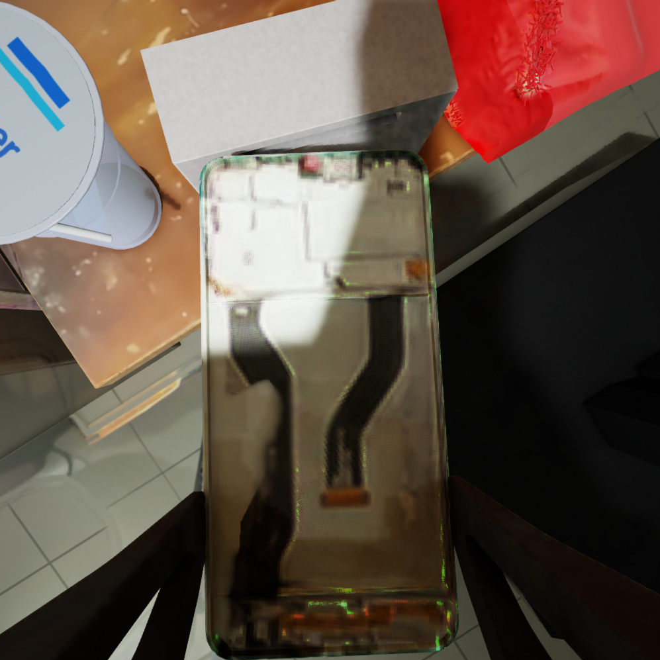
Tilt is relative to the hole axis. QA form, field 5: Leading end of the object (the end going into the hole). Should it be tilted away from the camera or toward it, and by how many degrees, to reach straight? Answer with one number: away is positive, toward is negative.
-9°
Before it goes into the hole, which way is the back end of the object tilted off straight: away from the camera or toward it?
The back end is tilted 9° toward the camera.
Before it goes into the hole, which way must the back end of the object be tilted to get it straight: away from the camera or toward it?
The back end must be tilted 9° away from the camera.
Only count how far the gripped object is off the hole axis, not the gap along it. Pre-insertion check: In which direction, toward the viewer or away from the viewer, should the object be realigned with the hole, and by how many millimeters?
Away from the viewer, 22 mm
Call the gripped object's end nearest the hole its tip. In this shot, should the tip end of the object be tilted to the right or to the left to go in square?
It should be tilted to the left.
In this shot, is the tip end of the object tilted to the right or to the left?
It's tilted to the right.
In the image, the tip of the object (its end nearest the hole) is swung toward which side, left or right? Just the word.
right
